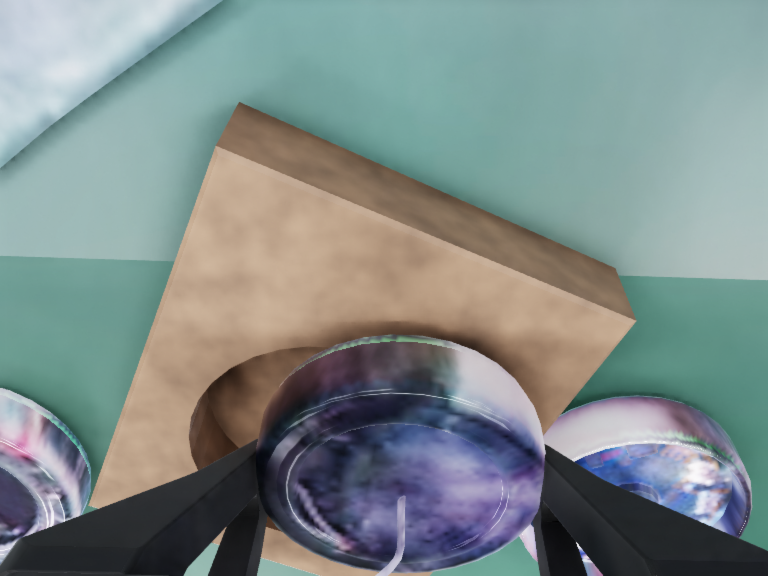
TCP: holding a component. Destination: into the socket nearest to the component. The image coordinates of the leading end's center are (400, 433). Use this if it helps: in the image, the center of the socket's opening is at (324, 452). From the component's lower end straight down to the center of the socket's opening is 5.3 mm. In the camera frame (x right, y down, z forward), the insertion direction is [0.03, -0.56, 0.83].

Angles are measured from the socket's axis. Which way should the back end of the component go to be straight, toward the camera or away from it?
Toward the camera, by 3°.

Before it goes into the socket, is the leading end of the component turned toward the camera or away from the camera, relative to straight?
toward

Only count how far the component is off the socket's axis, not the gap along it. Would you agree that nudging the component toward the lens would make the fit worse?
Yes

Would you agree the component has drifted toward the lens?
Yes

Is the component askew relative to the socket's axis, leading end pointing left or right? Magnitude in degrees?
0°

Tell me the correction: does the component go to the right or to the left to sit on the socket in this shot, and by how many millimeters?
To the left, 17.9 millimeters

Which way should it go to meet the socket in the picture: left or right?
Left
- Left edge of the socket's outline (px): (188, 442)
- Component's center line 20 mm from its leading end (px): (399, 505)
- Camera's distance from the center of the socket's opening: 19.5 cm
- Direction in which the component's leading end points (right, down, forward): [0.03, -0.61, 0.79]
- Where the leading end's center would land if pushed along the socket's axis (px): (400, 417)
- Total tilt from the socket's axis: 3°
